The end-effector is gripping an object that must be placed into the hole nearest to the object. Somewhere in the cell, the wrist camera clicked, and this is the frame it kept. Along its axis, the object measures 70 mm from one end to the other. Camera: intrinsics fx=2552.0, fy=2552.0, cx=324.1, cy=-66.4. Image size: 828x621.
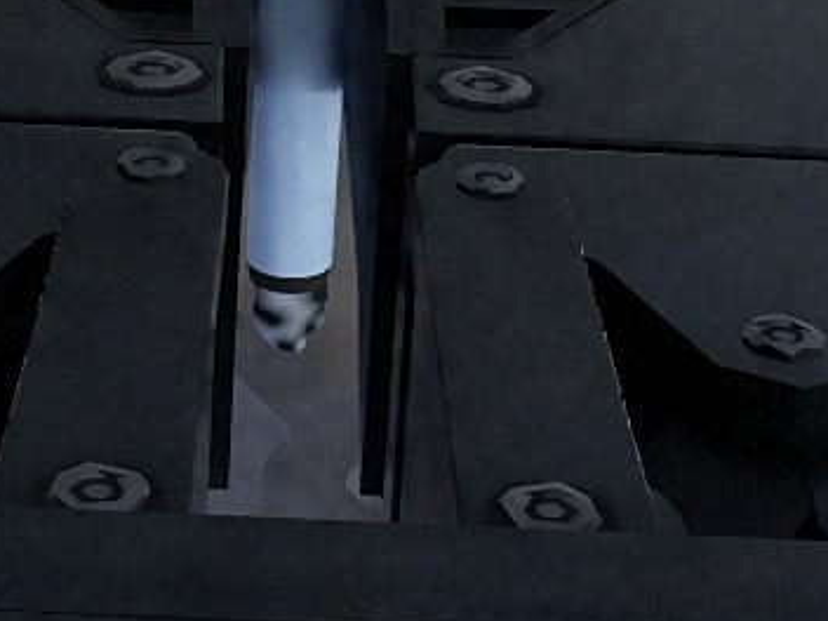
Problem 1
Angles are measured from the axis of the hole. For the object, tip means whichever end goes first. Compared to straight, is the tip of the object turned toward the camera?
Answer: No

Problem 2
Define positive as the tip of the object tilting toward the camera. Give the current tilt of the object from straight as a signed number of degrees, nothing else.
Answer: -4

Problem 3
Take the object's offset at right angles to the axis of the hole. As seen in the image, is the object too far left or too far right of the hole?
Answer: Too far left

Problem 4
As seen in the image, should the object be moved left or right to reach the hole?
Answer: Right

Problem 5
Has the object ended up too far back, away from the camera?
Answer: Yes

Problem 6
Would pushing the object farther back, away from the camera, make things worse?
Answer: Yes

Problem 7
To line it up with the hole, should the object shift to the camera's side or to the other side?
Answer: the camera's side
